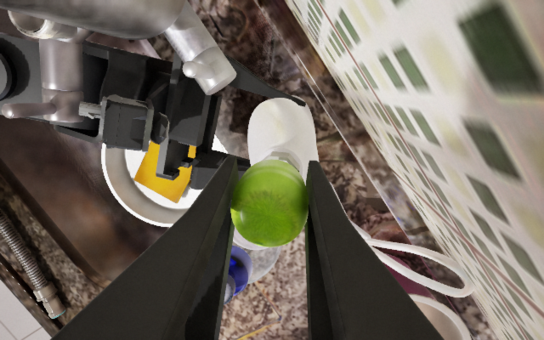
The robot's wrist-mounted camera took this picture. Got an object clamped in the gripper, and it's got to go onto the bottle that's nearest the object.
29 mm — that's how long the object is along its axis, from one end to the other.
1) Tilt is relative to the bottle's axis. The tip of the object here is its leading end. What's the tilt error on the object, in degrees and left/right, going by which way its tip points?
3° left
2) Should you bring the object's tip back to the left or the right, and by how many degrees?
The right, 3°
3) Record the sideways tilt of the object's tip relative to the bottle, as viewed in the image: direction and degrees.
Left, 3°
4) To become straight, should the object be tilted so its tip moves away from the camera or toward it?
It should be tilted so its tip moves toward the camera.
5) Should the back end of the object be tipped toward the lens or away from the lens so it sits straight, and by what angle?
Away from the lens, 4°
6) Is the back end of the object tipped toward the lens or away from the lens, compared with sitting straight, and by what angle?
Toward the lens, 4°
